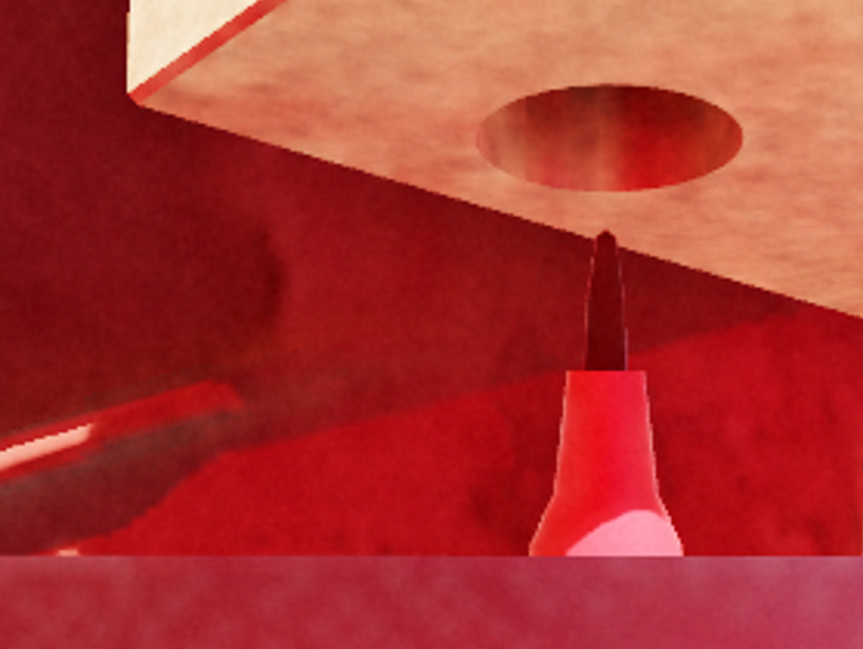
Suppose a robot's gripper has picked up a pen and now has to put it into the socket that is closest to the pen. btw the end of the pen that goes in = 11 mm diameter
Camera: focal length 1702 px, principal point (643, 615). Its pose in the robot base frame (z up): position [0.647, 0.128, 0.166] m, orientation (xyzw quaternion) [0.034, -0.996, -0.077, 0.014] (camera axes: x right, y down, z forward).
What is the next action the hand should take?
Swing the pen's rear end 15 degrees closer to the camera, pivoting on its leading end. Then guide it straight in.
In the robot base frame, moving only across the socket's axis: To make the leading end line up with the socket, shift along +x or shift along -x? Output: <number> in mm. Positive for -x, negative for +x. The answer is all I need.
0
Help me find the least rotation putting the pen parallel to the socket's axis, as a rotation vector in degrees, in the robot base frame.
[15, 1, 1]
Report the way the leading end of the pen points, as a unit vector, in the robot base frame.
[0.07, -1.00, -0.02]
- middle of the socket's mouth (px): (609, 142)
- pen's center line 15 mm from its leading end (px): (605, 493)
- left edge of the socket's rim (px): (475, 143)
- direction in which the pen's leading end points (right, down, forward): [0.00, -0.99, -0.13]
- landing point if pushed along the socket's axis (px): (604, 142)
